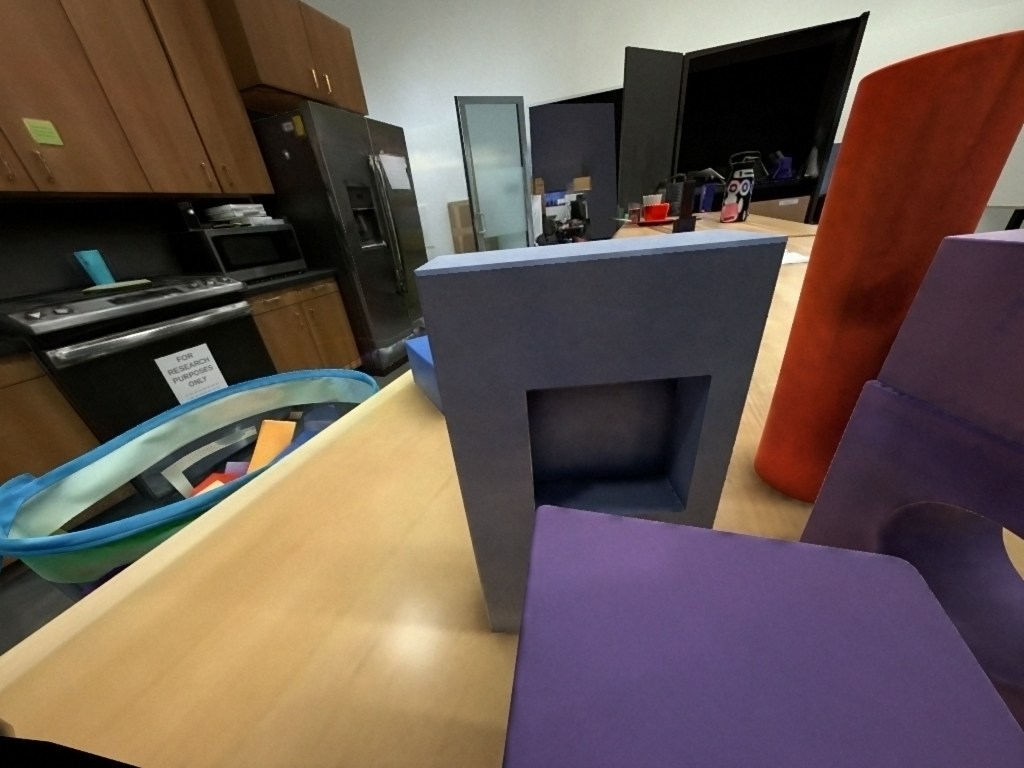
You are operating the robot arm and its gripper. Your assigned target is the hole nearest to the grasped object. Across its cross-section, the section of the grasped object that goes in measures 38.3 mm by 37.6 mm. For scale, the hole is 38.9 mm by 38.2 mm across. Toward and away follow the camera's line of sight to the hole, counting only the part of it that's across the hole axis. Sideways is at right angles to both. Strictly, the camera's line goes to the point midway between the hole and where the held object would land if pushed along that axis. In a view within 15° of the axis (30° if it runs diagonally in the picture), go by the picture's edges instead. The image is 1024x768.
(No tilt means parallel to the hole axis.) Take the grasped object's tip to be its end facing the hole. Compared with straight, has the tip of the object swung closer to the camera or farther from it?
closer

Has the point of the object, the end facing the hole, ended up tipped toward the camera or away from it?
Toward the camera

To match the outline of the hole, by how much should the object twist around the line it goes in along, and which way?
Anticlockwise, 5.8°.

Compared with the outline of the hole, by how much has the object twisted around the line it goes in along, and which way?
Clockwise, 5.8°.

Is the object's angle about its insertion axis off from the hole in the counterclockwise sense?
No.

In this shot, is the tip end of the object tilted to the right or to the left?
It's tilted to the right.

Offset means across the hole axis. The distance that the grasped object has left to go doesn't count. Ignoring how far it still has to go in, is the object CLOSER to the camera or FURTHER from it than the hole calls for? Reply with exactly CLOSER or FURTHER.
CLOSER
